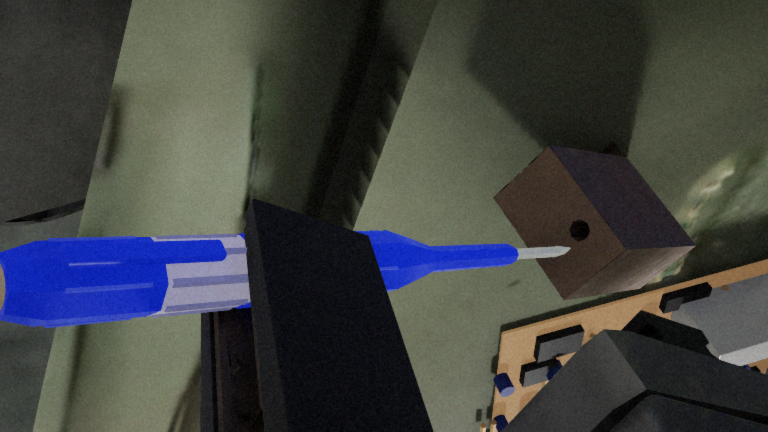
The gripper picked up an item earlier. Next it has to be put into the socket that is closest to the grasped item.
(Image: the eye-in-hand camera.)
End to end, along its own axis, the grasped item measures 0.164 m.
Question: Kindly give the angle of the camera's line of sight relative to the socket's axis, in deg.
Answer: 26°
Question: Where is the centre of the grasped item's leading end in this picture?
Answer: (568, 250)
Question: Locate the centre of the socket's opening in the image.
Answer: (579, 230)
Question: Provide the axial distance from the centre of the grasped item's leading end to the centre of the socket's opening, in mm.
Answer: 15.3 mm
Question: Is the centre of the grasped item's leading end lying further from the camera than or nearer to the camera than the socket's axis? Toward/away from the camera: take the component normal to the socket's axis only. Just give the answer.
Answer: nearer
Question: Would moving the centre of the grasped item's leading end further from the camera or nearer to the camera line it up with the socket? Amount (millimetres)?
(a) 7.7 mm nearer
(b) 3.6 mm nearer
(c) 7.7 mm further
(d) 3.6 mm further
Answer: d
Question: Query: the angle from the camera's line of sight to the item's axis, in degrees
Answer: 33°
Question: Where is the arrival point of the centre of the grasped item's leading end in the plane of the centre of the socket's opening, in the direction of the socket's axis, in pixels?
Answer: (591, 249)
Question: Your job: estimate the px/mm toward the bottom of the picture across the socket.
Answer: 3.2
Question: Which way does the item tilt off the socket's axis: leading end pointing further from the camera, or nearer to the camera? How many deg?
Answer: nearer, 7°
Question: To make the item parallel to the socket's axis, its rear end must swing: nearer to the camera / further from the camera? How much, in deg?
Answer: nearer, 7°
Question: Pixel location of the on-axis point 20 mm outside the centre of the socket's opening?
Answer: (548, 230)
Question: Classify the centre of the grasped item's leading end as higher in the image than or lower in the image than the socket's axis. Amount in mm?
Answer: lower, 6.0 mm
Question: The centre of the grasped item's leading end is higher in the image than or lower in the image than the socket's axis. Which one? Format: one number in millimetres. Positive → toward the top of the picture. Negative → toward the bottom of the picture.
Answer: -6.0
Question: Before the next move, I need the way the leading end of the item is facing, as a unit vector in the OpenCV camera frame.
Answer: [0.71, -0.01, 0.70]
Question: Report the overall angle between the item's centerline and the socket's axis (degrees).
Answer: 7°
